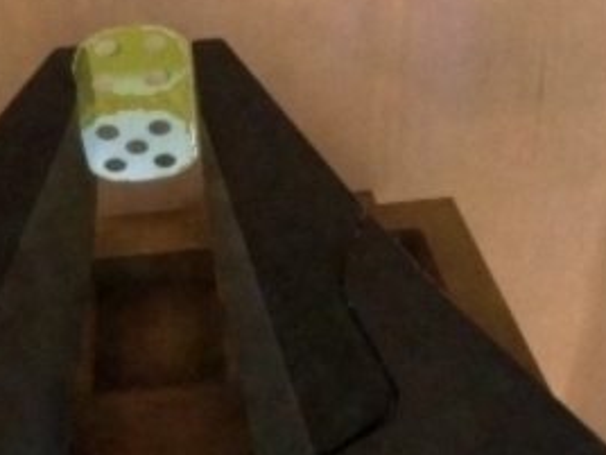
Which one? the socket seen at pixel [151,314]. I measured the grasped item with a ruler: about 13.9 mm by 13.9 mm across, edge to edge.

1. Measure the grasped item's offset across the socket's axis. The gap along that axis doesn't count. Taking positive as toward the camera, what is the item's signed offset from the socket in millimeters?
-12.3 mm

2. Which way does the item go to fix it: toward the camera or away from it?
Toward the camera, 12.3 mm.

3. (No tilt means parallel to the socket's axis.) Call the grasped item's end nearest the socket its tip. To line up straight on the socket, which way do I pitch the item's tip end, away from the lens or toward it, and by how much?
Toward the lens, 4°

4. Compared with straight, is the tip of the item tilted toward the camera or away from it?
The tip is tilted 4° away from the camera.

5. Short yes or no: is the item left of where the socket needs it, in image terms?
No

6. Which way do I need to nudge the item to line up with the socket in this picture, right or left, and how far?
Left, 3.2 mm

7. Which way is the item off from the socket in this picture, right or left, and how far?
Right, 3.2 mm
